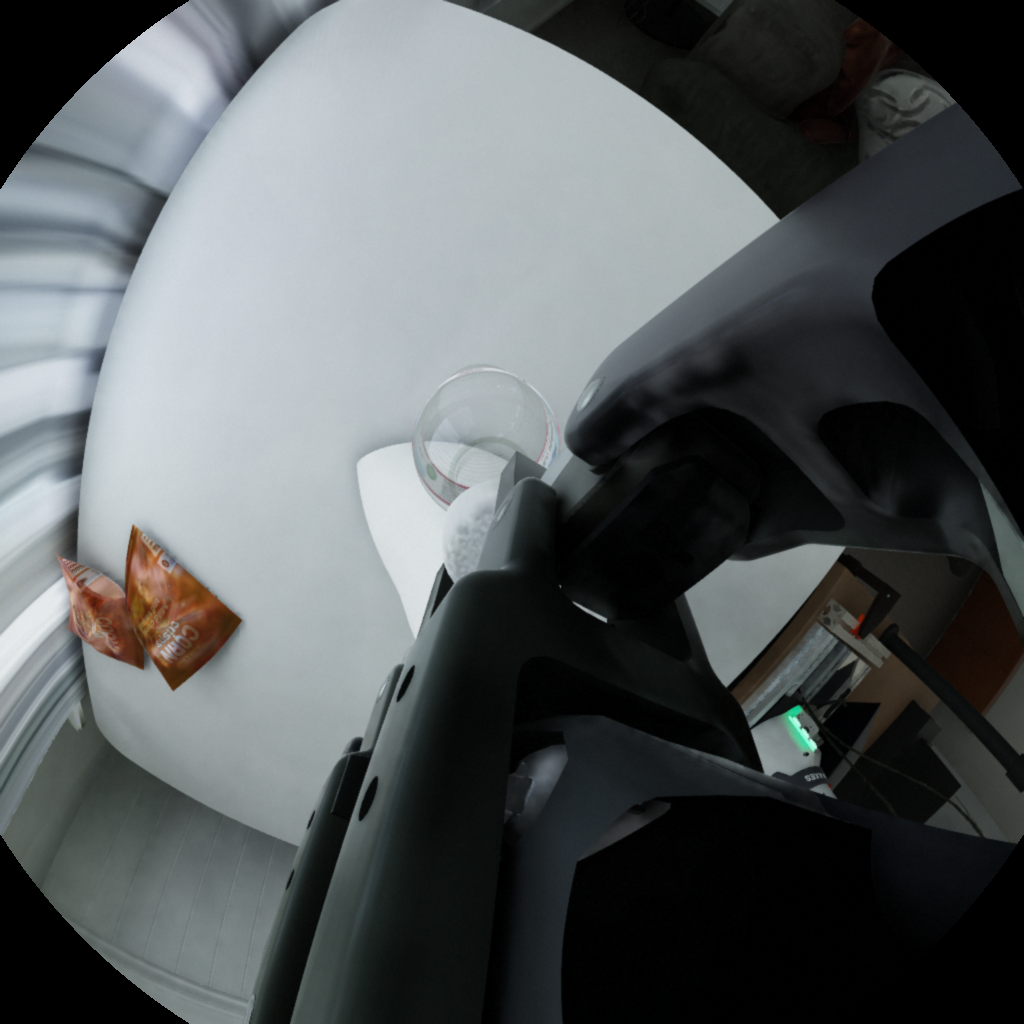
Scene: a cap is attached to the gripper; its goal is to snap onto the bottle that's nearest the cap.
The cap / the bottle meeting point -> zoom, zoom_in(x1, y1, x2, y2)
zoom_in(400, 410, 610, 620)
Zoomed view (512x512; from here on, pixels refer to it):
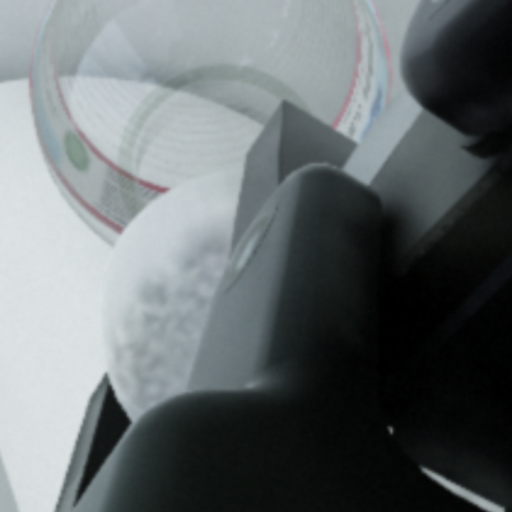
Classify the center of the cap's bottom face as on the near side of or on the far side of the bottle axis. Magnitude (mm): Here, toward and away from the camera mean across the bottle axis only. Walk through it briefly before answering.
Leading end at [242, 295], bottle at [225, 193]
Gap along the axis ≈ 25.5 mm
Pushed straight on, it lands at [229, 208]
Its miss has a component of 15.3 px to the far side
Scale that way ≈ 7.65 px/mm
Offset = 15.3 / 7.65 = 2.0 mm
Answer: Far side, 2.0 mm
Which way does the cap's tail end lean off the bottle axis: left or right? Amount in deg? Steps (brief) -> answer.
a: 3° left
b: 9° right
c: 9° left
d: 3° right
Leading end at [242, 295]
10 mm back along its center line: [257, 351]
If it were straight, that would be at [249, 341]
The difference has a component of 7.0 px right
At about 10.92 px/mm, that's 7.0 / 10.92 = 0.6 mm
Its tail end leans asin(0.6 / 10) = 3° that way, so its leading end points left
Answer: d
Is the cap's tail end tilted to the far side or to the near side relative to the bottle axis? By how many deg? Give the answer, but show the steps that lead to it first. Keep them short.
Leading end at [242, 295]
10 mm back along its center line: [257, 351]
If it were straight, that would be at [249, 341]
The difference has a component of 11.0 px to the far side
At about 9.63 px/mm, that's 11.0 / 9.63 = 1.1 mm
Its tail end leans asin(1.1 / 10) = 6° that way, so its leading end points to the near side
Answer: Far side, 6°
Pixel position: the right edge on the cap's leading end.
[379, 270]
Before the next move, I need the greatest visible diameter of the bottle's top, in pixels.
181 px
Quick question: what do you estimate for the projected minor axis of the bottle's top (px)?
170 px
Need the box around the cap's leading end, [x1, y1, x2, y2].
[100, 165, 379, 409]
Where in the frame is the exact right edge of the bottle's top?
[316, 181]
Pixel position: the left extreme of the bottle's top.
[135, 206]
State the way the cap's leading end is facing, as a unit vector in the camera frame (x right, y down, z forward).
[-0.17, -0.47, 0.87]
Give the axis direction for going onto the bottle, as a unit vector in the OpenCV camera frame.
[-0.09, -0.38, 0.92]
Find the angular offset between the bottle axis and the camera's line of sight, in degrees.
19°
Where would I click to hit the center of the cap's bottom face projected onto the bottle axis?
[237, 277]
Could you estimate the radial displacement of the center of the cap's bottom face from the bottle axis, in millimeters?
2.0 mm
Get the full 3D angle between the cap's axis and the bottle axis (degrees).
8°
